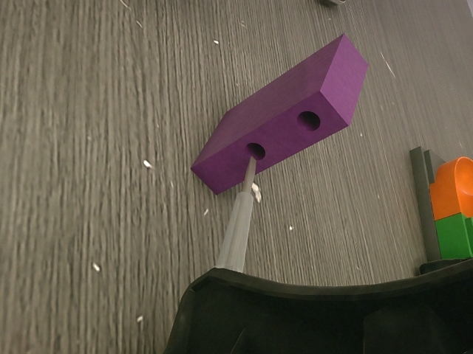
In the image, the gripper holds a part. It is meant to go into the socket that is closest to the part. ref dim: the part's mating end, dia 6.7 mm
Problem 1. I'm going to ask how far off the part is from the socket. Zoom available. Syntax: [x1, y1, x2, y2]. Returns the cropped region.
[210, 110, 310, 210]
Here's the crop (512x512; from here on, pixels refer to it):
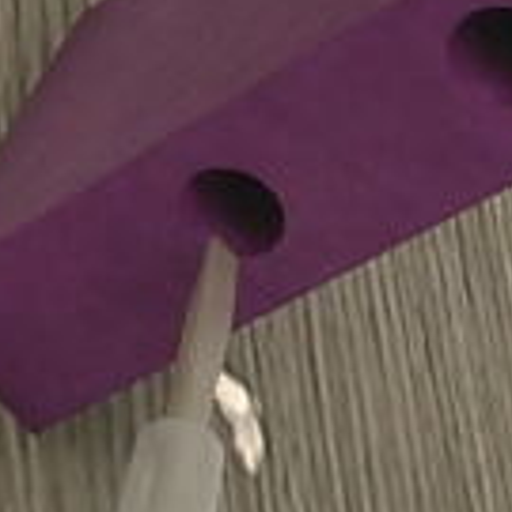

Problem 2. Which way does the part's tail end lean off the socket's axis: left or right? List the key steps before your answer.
Leading end at [224, 249]
20 mm back along its center line: [187, 418]
If it were straight, that would be at [139, 417]
The difference has a component of 43.0 px right
At about 14.06 px/mm, that's 43.0 / 14.06 = 3.1 mm
Its tail end leans asin(3.1 / 20) = 9° that way, so its leading end points left
Answer: Right

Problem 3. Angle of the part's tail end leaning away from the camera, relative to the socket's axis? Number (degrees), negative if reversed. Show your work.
Leading end at [224, 249]
20 mm back along its center line: [187, 418]
If it were straight, that would be at [139, 417]
The difference has a component of 16.9 px closer to the camera
At about 9.69 px/mm, that's 16.9 / 9.69 = 1.7 mm
Its tail end leans asin(1.7 / 20) = 5° that way, so its leading end points farther from the camera
Answer: -5

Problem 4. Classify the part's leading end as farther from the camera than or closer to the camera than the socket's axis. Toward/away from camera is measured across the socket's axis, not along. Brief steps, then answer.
Leading end at [224, 249], socket at [231, 213]
Gap along the axis ≈ 2.1 mm
Pushed straight in, it lands at [233, 233]
Its miss has a component of 17.4 px farther from the camera
Scale that way ≈ 9.66 px/mm
Offset = 17.4 / 9.66 = 1.8 mm
Answer: Farther

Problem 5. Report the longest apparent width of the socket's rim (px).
111

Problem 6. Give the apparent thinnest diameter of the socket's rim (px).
83

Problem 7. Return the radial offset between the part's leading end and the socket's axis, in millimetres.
2.0

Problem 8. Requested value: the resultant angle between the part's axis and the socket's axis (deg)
10
